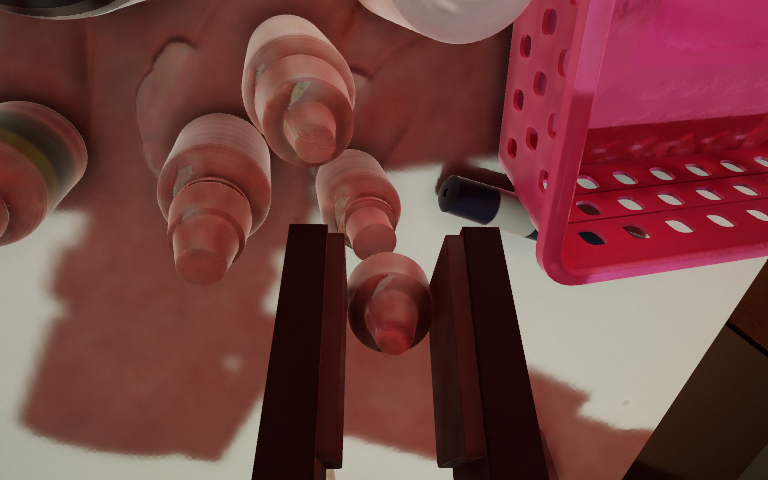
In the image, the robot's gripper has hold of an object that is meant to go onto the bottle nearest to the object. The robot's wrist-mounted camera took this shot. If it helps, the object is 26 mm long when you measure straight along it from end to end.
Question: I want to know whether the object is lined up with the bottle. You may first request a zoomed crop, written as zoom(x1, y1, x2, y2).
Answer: zoom(230, 120, 530, 420)
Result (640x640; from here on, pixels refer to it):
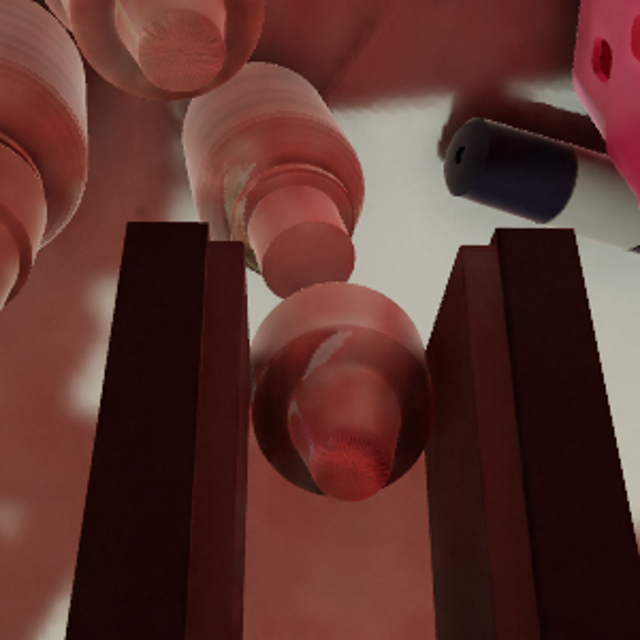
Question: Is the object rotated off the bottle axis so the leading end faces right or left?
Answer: Right
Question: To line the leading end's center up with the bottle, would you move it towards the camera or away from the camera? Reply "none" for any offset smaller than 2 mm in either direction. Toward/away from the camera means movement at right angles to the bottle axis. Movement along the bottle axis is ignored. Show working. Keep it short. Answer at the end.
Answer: Leading end at (336, 366), bottle at (309, 263)
Gap along the axis ≈ 28.5 mm
Pushed straight on, it lands at (287, 239)
Its miss has a component of 30.7 px towards the camera
Scale that way ≈ 6.44 px/mm
Offset = 30.7 / 6.44 = 4.8 mm
Answer: Away
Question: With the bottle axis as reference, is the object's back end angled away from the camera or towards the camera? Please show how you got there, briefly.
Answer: If it were straight, the object would be seen about 39° from end-on
It's seen about 19° from end-on
Its back end leans 39 - 19 = 20° towards the camera, so its leading end points away from the camera
Answer: Towards
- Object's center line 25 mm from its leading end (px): (351, 465)
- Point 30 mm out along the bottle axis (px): (365, 402)
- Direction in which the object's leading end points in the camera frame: [-0.04, -0.22, 0.98]
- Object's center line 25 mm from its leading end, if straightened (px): (402, 537)
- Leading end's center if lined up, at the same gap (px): (362, 393)
